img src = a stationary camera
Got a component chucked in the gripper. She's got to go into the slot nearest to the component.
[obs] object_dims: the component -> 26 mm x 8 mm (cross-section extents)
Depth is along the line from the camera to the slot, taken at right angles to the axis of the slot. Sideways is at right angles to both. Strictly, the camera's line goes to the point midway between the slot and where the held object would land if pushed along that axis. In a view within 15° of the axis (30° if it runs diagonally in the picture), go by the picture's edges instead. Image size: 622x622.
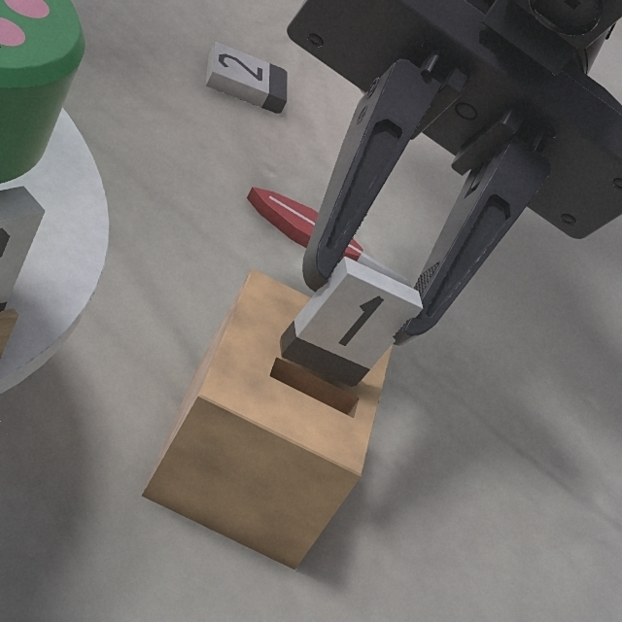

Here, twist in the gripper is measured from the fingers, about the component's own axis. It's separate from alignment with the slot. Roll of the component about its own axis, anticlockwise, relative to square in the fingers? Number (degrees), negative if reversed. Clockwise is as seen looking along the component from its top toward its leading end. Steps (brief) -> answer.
Across its leading end, its midline runs from (278, 349) to (351, 380)
Square in the fingers, that would run from (279, 341) to (351, 388)
So it's rolled about 18° anticlockwise
Answer: 18
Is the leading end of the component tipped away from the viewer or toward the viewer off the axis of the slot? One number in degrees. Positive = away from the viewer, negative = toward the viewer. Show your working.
If it were straight, the component would be seen about 53° from end-on
It's seen about 59° from end-on
Its top leans 59 - 53 = 6° away from the viewer, so its leading end points toward the viewer
Answer: -6
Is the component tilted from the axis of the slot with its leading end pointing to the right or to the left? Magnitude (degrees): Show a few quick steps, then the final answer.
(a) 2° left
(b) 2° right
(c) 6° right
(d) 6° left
Leading end at (315, 365)
30 mm back along its center line: (374, 294)
If it were straight, that would be at (361, 292)
The difference has a component of 11.8 px to the right
At about 3.57 px/mm, that's 11.8 / 3.57 = 3.3 mm
Its top leans asin(3.3 / 30) = 6° that way, so its leading end points to the left
Answer: d
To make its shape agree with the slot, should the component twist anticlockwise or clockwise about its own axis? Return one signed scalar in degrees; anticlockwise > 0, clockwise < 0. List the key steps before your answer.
Across its leading end, its midline runs from (278, 349) to (351, 380)
Matched to the slot, that would run from (279, 341) to (351, 388)
So it's rolled about 17° anticlockwise
Answer: -17
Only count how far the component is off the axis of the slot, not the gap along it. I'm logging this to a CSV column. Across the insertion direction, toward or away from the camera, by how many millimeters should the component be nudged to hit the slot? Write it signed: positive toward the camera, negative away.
4.1
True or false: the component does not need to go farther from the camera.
True
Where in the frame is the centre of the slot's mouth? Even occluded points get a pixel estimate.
(314, 387)
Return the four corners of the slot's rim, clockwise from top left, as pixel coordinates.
(276, 356), (359, 398), (353, 418), (269, 376)
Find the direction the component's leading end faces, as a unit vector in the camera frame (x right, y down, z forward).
[-0.55, 0.68, 0.49]
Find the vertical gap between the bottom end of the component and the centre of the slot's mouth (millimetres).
3.9
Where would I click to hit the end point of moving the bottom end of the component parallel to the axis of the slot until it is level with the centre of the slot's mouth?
(310, 374)
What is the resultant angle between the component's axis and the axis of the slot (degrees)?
9
